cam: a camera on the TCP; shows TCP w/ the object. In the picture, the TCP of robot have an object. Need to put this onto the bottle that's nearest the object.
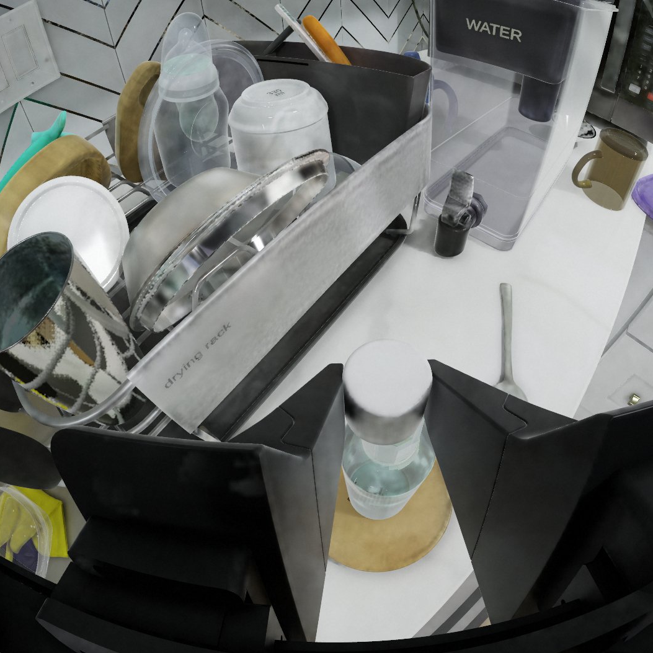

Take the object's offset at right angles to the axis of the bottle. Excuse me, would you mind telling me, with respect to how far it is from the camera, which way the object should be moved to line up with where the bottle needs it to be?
Nearer the camera
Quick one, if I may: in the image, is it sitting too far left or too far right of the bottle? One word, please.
left
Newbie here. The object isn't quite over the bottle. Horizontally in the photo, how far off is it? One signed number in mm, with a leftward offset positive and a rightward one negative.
+4 mm
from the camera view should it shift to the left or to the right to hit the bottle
to the right
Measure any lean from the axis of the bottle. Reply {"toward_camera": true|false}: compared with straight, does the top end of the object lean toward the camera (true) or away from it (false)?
{"toward_camera": false}
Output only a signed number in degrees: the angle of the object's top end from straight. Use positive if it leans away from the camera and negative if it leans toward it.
3
